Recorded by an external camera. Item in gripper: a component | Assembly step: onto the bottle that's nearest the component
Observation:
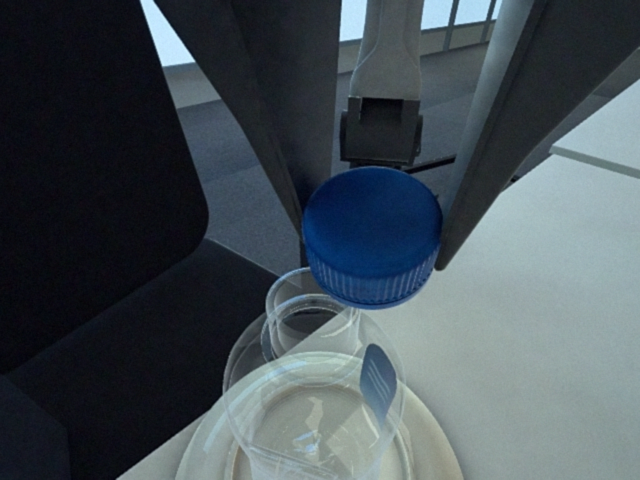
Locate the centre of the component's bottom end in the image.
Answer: (369, 252)

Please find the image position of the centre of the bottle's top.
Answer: (313, 299)

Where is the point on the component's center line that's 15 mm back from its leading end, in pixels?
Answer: (371, 216)

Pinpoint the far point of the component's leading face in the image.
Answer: (368, 206)

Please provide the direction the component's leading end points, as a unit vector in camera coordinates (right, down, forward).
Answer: [0.10, 0.58, 0.81]

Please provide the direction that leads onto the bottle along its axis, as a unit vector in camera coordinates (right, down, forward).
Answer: [0.00, 0.78, 0.63]

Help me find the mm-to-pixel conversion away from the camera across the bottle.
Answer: 2.8

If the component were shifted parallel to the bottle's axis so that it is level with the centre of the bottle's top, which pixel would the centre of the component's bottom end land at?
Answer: (364, 290)

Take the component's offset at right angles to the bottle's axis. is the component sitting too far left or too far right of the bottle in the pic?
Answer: too far right

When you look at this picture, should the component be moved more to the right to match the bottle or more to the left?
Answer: left

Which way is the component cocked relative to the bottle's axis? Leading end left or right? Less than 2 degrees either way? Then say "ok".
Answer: Right

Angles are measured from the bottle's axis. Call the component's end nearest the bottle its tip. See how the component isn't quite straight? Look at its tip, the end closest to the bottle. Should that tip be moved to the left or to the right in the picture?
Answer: Left

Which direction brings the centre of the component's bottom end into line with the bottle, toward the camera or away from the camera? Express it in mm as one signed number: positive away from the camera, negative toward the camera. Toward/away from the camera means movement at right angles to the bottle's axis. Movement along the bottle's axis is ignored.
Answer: -5

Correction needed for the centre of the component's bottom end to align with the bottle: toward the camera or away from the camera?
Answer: Toward

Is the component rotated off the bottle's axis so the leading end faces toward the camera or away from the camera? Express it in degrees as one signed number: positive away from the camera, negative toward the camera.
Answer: 16.3
